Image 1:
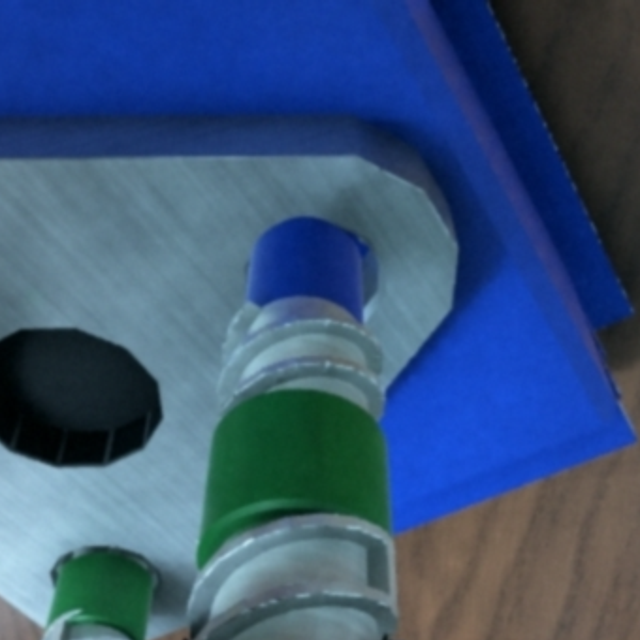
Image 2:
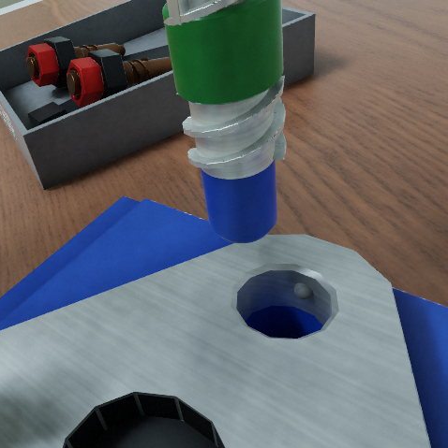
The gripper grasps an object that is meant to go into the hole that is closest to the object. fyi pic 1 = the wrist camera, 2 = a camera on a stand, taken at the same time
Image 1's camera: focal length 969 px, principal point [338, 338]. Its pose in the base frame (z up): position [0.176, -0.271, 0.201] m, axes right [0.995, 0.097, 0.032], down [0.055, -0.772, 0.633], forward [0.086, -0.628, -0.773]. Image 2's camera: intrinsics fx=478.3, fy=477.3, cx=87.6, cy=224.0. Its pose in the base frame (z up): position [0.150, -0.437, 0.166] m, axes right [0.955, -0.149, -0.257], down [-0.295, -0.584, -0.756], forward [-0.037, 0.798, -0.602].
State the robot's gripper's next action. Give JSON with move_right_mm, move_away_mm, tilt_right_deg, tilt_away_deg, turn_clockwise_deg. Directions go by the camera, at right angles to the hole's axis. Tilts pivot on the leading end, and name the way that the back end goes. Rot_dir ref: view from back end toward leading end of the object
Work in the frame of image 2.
{"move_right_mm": 7.9, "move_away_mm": -12.1, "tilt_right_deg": 1, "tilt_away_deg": 2, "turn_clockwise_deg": 0}
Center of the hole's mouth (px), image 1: [315, 281]
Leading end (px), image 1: [306, 252]
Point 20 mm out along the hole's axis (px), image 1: [317, 361]
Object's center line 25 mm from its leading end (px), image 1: [302, 369]
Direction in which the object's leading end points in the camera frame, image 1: [-0.01, -0.65, 0.76]
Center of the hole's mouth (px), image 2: [282, 298]
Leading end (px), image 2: [243, 225]
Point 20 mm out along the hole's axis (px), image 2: [281, 236]
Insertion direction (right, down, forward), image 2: [0.26, 0.76, 0.60]
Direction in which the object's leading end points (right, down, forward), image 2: [0.28, 0.74, 0.62]
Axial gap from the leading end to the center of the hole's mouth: 0.0128 m
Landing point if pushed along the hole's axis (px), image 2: [246, 262]
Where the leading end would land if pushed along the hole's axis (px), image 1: [305, 206]
